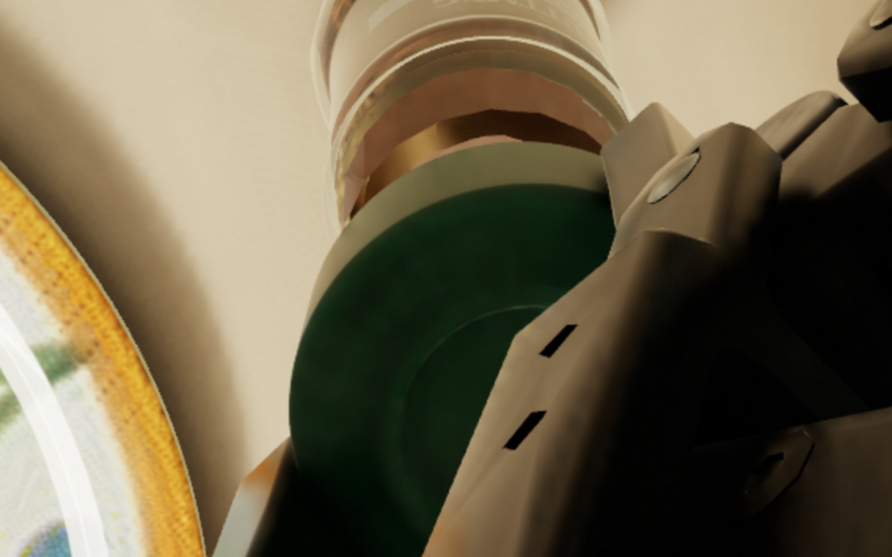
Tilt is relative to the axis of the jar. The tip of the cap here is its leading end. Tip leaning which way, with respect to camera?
Away from the camera.

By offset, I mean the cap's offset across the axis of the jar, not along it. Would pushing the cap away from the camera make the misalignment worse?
No

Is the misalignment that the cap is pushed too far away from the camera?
No

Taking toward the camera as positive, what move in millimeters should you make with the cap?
-5.1 mm
